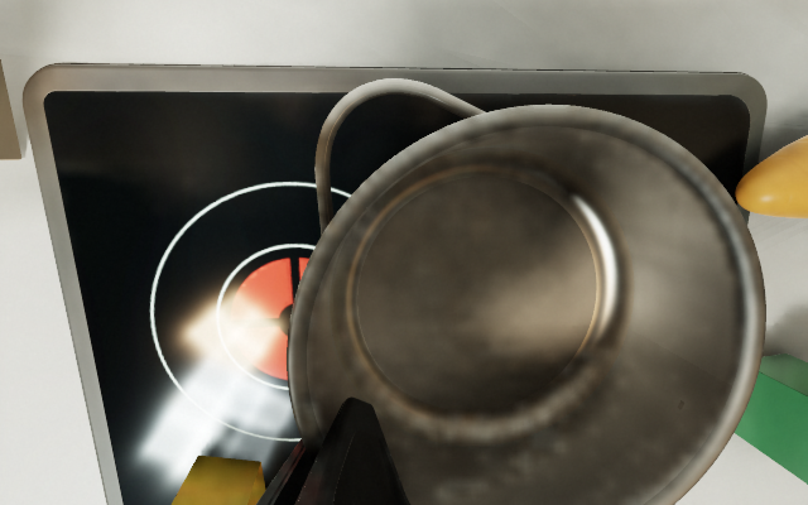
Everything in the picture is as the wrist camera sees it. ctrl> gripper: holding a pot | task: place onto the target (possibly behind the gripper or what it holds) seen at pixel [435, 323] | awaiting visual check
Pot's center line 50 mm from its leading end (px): (533, 358)
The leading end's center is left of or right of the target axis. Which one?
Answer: Right
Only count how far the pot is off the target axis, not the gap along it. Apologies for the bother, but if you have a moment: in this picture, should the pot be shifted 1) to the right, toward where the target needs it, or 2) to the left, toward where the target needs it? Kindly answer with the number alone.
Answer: 2
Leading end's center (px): (479, 299)
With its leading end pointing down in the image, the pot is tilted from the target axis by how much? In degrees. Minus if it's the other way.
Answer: 2
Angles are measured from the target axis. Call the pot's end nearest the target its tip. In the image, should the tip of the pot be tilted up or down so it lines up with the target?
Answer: up
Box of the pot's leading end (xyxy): [342, 161, 608, 422]
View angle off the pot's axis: 23°
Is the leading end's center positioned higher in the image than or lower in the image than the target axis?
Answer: Higher
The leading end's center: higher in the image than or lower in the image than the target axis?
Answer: Higher
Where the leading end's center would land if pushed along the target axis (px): (469, 289)
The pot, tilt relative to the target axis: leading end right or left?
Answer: Right
